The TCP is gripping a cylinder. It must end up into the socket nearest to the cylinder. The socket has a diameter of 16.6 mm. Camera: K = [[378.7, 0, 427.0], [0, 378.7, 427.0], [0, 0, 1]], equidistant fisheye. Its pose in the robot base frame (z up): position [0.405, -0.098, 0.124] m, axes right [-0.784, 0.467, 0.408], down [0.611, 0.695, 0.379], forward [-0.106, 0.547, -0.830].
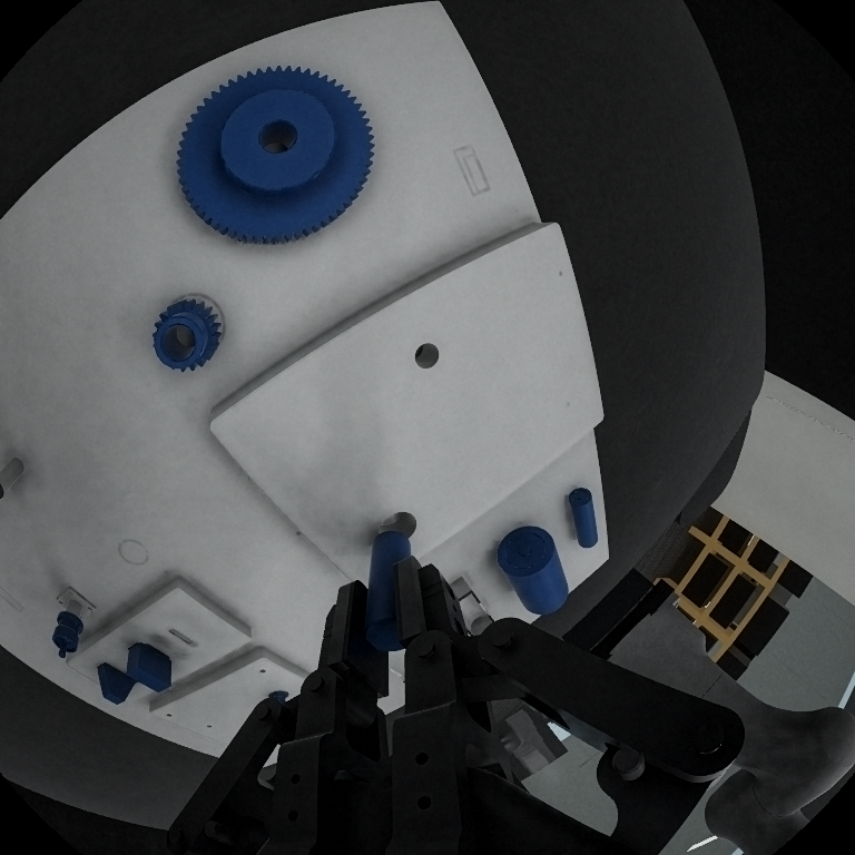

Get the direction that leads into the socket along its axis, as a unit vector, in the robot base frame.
[0.00, 0.00, -1.00]

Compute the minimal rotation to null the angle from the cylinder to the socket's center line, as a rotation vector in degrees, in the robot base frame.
[-16, -13, 0]

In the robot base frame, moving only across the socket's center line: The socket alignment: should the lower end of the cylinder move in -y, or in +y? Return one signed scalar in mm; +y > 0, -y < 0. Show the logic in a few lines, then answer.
Move right ≈ 6.1 mm, along [-0.98, 0.20, 0.00]
Move away from the camera ≈ -1.3 mm, along [0.20, 0.98, 0.00]
y: 6.1 × 0.2 + -1.3 × 0.98 = -0.1 mm
=> -0.1

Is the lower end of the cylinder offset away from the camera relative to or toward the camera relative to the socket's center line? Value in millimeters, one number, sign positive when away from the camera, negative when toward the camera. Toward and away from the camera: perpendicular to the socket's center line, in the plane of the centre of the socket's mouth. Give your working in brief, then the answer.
Leading end at (391, 546), socket at (398, 528)
Gap along the axis ≈ 5.9 mm
Pushed straight in, it lands at (386, 537)
Its miss has a component of 2.3 px away from the camera
Scale that way ≈ 1.71 px/mm
Offset = 2.3 / 1.71 = 1.3 mm
=> 1.3

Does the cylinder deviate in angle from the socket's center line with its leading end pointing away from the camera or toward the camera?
Away

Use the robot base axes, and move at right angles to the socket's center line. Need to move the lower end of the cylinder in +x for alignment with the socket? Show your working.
Move right ≈ 6.1 mm, along [-0.98, 0.20, 0.00]
Move away from the camera ≈ -1.3 mm, along [0.20, 0.98, 0.00]
x: 6.1 × -0.98 + -1.3 × 0.2 = -6.2 mm
=> No

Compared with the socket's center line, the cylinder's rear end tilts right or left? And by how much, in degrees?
16 deg left

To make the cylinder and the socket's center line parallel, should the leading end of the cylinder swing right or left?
Left

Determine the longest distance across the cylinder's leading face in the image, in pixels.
39

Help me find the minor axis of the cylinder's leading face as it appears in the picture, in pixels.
31

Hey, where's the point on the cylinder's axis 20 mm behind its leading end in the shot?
(391, 576)

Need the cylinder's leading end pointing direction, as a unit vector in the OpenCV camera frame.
[-0.07, -0.30, 0.95]

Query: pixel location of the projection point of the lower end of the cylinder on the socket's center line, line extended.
(403, 536)
